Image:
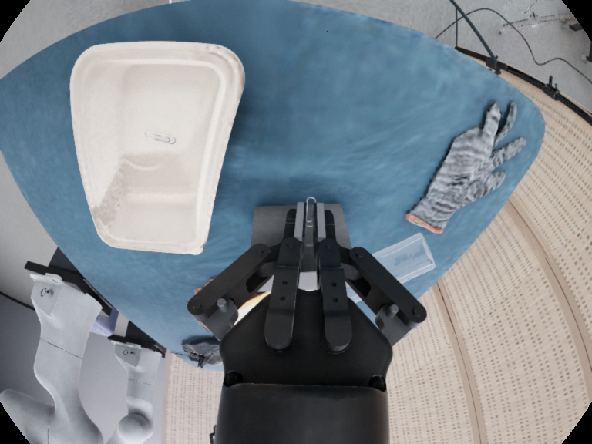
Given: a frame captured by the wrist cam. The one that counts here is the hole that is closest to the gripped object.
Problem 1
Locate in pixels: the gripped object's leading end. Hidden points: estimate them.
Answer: (309, 226)
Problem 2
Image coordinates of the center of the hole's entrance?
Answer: (312, 244)
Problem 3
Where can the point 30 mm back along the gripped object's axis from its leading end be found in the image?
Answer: (310, 197)
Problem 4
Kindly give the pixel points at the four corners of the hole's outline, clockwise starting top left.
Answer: (306, 243), (318, 243), (318, 246), (306, 246)
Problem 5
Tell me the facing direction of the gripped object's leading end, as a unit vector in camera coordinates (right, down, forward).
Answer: [0.00, 0.72, 0.69]
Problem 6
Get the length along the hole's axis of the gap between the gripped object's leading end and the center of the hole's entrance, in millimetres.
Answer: 21.3 mm
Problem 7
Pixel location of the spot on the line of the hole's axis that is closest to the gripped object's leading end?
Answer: (313, 228)
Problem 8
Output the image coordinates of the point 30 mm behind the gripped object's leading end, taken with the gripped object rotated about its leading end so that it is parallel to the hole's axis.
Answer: (310, 198)
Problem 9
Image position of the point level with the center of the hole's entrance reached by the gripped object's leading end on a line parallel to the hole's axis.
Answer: (308, 243)
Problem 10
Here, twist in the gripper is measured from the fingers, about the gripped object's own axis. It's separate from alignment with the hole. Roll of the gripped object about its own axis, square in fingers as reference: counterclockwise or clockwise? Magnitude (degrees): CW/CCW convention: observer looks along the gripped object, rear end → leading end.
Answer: Hard to tell from this view: probably between 26.0° clockwise and 6.0° counterclockwise. A closer look or another angle would help.
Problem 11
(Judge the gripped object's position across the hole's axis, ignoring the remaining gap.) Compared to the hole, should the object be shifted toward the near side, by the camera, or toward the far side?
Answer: Toward the near side, 1.9 mm.
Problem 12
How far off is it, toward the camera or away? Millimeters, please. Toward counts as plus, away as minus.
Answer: -1.9 mm
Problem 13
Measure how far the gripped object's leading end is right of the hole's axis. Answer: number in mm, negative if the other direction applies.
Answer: -3.9
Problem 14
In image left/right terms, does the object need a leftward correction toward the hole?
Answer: No
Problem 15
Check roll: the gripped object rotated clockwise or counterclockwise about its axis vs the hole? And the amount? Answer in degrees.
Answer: Unclear from this view: somewhere between 14.0° clockwise and 18.0° counterclockwise. A closer look or another angle would help.
